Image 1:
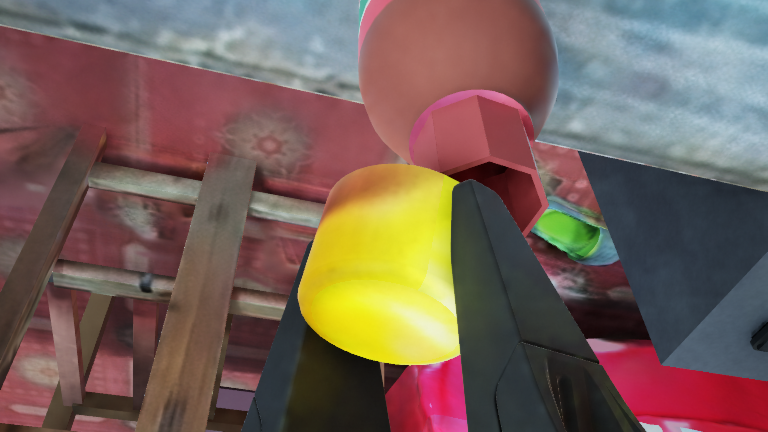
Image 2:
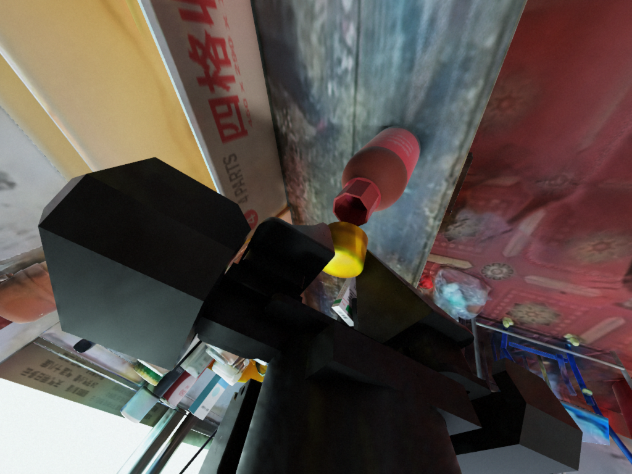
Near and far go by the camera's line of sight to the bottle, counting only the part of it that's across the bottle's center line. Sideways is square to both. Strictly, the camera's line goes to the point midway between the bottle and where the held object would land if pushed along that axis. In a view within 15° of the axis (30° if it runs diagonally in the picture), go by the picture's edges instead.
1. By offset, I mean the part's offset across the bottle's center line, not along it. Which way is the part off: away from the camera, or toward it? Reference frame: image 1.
toward

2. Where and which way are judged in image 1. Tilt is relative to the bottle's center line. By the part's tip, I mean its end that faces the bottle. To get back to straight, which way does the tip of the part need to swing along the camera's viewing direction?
Away from the camera

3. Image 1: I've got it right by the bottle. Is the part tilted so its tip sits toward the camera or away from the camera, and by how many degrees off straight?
Tip toward the camera, 6°

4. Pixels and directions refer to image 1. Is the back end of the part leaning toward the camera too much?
No

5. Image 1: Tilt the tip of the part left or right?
Left

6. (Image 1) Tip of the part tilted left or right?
Right

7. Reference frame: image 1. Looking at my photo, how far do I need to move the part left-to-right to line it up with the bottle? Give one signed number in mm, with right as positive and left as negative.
+16 mm
